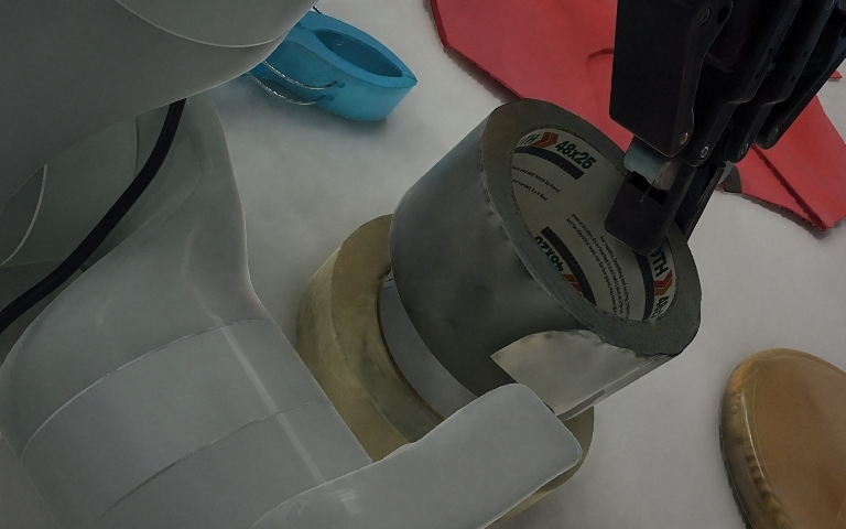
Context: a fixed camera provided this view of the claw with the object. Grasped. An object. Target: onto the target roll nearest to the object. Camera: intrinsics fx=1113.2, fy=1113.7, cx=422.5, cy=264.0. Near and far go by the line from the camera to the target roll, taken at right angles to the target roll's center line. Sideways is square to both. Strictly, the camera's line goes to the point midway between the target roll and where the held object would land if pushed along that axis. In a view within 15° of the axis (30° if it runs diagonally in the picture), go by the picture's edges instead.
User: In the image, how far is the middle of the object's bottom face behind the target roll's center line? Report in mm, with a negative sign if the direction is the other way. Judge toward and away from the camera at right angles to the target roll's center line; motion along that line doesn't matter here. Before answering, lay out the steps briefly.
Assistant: Leading end at [499, 294], target roll at [471, 343]
Gap along the axis ≈ 11.6 mm
Pushed straight on, it lands at [480, 311]
Its miss has a component of 28.8 px away from the viewer
Scale that way ≈ 1.67 px/mm
Offset = 28.8 / 1.67 = 17.2 mm
Answer: 17.2
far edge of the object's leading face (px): [556, 245]
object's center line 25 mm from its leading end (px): [545, 259]
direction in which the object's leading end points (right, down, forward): [-0.61, 0.51, 0.61]
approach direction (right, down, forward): [-0.56, 0.56, 0.61]
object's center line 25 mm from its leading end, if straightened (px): [542, 255]
